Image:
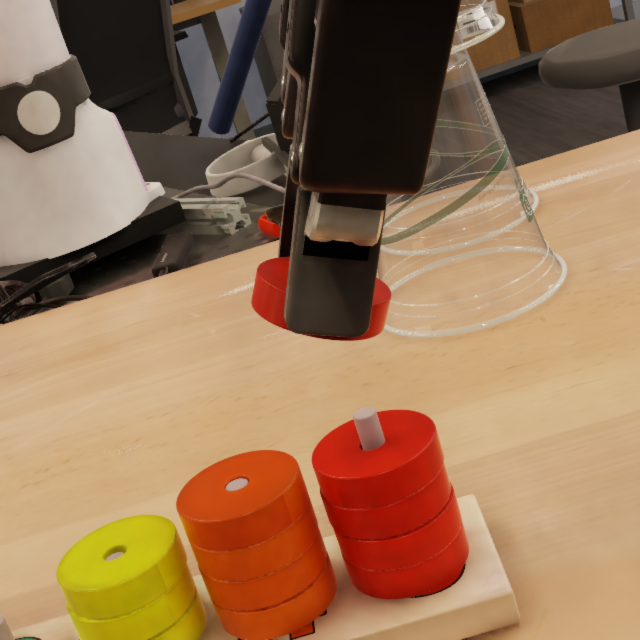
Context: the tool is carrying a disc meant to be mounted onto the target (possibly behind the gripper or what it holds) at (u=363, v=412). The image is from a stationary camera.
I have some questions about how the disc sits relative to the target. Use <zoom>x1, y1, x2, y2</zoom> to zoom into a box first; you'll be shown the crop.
<zoom>180, 220, 420, 460</zoom>
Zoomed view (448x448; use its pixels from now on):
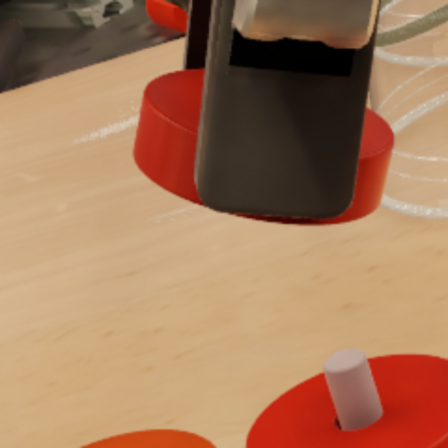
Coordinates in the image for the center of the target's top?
(342, 358)
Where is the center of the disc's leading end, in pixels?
(257, 176)
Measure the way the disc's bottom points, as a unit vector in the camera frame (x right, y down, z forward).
[-0.19, 0.92, 0.34]
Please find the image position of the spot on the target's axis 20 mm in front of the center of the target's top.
(306, 242)
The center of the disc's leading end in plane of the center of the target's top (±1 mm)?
no
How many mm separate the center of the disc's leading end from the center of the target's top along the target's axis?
32.1 mm
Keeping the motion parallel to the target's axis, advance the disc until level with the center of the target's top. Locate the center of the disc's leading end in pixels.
(317, 365)
